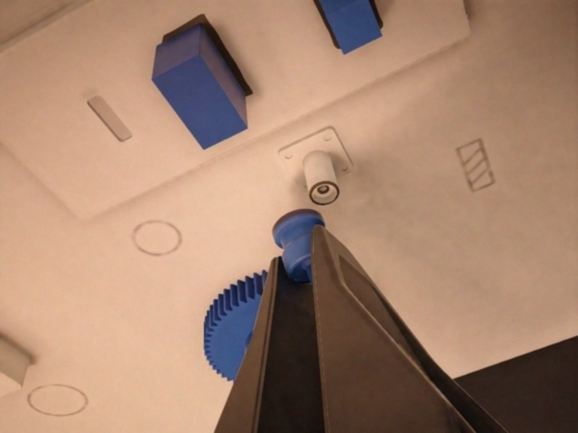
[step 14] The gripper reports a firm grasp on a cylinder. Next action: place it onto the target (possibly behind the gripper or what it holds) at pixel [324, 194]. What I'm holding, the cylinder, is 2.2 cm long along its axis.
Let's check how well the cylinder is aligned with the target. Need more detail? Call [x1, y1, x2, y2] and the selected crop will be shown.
[210, 120, 370, 280]
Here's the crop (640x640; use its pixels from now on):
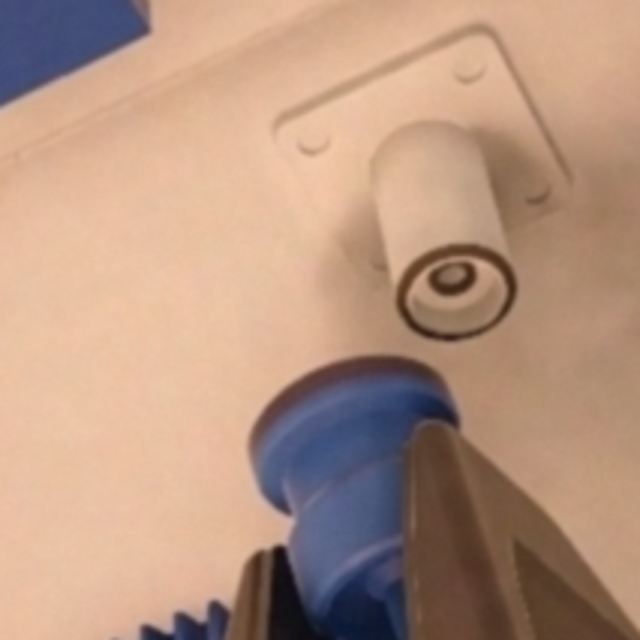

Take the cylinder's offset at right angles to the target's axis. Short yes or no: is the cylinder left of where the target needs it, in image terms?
Yes

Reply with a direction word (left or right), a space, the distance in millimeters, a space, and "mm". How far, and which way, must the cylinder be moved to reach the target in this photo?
right 9.1 mm

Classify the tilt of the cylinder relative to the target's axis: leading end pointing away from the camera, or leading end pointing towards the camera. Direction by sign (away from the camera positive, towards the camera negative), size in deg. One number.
-11

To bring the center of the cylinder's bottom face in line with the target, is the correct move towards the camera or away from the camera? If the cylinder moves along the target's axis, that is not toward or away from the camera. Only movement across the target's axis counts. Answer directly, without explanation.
towards

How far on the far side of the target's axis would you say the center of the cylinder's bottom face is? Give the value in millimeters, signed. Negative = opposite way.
+5.3
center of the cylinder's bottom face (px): (347, 421)
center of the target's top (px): (457, 297)
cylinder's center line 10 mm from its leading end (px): (389, 536)
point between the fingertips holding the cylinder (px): (408, 536)
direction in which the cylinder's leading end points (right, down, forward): [-0.27, -0.75, 0.60]
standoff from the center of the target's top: 4.3 mm
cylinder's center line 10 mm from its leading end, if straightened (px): (365, 523)
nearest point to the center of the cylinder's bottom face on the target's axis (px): (466, 337)
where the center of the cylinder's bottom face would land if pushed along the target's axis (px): (340, 380)
